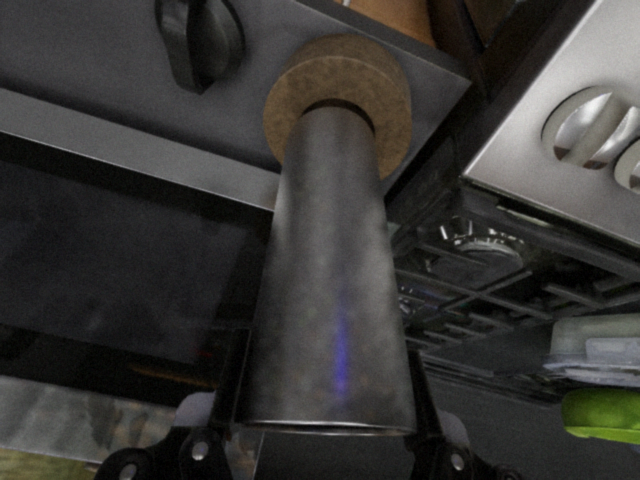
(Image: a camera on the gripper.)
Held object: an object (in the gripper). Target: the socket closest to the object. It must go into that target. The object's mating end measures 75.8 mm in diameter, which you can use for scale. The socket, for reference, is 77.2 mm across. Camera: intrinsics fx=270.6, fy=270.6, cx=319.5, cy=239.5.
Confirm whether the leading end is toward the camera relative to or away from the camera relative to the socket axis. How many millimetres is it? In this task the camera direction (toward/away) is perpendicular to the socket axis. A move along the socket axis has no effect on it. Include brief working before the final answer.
Leading end at [330, 149], socket at [334, 138]
Gap along the axis ≈ 29.9 mm
Pushed straight in, it lands at [335, 129]
Its miss has a component of 9.5 px toward the camera
Scale that way ≈ 0.94 px/mm
Offset = 9.5 / 0.94 = 10.1 mm
Answer: toward, 10.1 mm

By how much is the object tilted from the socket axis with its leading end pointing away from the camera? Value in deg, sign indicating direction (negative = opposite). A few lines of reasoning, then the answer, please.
If it were straight, the object would be seen about 38° from end-on
It's seen about 34° from end-on
Its back end leans 38 - 34 = 4° toward the camera, so its leading end points away from the camera
Answer: 4

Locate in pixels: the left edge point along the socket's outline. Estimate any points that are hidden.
[295, 129]

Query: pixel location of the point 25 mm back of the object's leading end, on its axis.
[330, 167]

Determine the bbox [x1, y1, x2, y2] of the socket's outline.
[295, 98, 375, 170]

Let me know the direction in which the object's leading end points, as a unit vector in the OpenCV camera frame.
[0.04, -0.79, 0.61]

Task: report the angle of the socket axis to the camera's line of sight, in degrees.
36°

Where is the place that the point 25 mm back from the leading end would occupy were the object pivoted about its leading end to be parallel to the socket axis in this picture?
[326, 168]
